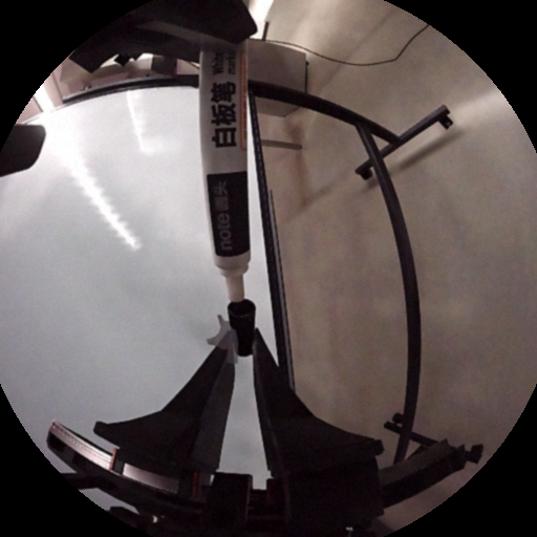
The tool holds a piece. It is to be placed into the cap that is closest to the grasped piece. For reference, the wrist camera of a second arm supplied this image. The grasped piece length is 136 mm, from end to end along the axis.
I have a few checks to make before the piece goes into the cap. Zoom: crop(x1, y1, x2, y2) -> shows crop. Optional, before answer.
crop(170, 250, 280, 360)
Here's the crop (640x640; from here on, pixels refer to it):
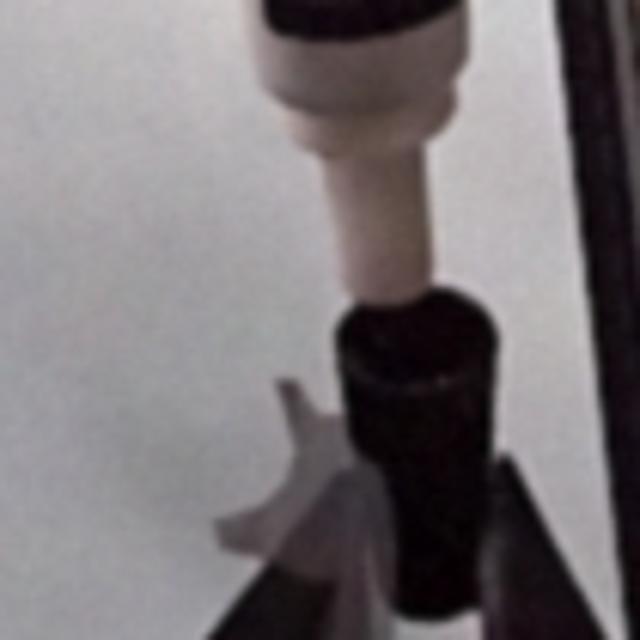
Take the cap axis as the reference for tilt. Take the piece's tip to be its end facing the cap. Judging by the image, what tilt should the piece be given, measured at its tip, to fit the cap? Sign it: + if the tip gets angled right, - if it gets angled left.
-3°
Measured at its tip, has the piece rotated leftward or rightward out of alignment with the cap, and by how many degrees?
Rightward, 3°
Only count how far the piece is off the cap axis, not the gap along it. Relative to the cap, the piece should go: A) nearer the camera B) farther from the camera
B
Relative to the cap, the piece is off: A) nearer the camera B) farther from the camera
A
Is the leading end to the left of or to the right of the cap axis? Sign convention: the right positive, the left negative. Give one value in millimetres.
-2
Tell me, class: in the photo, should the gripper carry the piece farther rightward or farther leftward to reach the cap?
It should carry it farther rightward.
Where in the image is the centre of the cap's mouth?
[416, 335]
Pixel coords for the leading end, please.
[397, 348]
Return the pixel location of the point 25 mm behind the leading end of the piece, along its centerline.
[364, 79]
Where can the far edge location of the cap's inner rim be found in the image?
[413, 290]
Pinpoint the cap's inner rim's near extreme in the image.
[418, 383]
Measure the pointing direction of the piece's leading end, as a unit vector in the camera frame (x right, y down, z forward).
[0.00, 0.85, 0.53]
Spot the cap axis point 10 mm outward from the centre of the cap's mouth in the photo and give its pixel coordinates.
[412, 243]
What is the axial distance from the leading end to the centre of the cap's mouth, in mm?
3 mm
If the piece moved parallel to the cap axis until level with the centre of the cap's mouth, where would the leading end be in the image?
[399, 376]
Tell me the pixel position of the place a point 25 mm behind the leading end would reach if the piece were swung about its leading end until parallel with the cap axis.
[385, 78]
